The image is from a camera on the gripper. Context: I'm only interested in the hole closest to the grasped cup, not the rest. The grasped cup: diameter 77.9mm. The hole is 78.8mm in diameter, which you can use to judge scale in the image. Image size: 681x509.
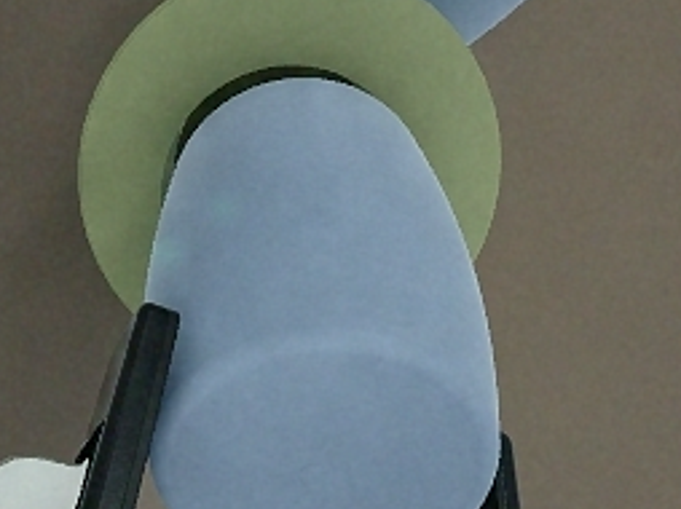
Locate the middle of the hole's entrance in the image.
(286, 202)
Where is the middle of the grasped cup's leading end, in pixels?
(296, 214)
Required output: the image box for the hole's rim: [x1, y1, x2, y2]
[161, 65, 413, 314]
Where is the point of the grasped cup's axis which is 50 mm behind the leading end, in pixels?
(304, 297)
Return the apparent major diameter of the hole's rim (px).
256 px
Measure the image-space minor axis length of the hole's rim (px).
245 px
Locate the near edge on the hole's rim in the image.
(256, 70)
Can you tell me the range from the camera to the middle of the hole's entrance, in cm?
18.5 cm
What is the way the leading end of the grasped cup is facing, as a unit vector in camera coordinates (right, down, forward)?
[0.06, -0.55, 0.84]
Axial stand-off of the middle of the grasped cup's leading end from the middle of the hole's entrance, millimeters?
Hard to tell at this size: roughly 0 to 13 mm. A closer look would help.
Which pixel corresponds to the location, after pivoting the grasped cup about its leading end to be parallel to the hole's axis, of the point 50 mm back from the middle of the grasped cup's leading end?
(312, 278)
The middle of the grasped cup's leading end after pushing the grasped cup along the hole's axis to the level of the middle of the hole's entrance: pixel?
(295, 208)
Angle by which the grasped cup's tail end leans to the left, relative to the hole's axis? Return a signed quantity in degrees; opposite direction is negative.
3
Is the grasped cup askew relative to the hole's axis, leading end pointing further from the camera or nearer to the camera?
Nearer
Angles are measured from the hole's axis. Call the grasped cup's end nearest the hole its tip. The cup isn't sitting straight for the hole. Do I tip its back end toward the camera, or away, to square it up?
Toward
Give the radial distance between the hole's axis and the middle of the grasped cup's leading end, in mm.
3.4 mm
